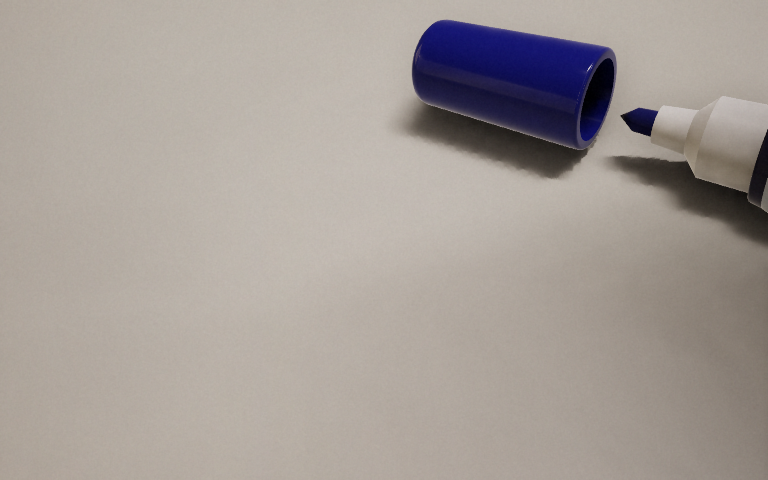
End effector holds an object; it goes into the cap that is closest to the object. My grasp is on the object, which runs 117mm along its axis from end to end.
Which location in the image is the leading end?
[619, 115]
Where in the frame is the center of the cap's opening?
[597, 100]
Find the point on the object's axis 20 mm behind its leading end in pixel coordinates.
[734, 143]
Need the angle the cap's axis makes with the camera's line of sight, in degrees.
73 deg
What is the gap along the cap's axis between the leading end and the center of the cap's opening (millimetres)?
4.8 mm
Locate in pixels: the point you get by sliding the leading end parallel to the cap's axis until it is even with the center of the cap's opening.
[594, 109]
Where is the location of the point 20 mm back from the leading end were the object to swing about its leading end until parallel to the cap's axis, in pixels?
[734, 143]
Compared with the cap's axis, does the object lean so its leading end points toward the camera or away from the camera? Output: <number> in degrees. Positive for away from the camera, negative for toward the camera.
0
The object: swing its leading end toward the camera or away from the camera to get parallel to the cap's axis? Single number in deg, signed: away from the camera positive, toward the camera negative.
0
